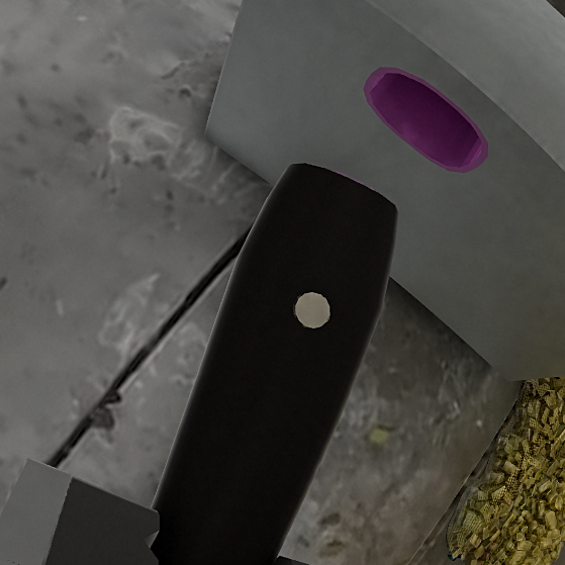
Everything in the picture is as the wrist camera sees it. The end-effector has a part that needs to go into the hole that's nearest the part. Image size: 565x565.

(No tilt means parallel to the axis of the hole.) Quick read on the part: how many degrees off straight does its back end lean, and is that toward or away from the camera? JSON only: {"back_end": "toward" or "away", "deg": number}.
{"back_end": "away", "deg": 3}

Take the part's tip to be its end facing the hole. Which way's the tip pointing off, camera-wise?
Toward the camera.

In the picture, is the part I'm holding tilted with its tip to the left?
Yes

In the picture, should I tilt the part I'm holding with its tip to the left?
No

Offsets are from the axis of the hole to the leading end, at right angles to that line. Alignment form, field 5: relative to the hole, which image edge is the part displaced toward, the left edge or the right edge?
Left edge

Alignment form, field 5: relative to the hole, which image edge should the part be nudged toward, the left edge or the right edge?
Right edge

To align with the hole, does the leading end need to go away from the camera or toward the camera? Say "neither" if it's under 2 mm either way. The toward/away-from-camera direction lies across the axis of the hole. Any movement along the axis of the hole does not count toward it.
away
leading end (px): (349, 186)
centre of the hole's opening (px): (425, 120)
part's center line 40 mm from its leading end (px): (227, 478)
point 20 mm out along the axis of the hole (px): (364, 206)
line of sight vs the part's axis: 60°
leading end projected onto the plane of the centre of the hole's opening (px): (415, 98)
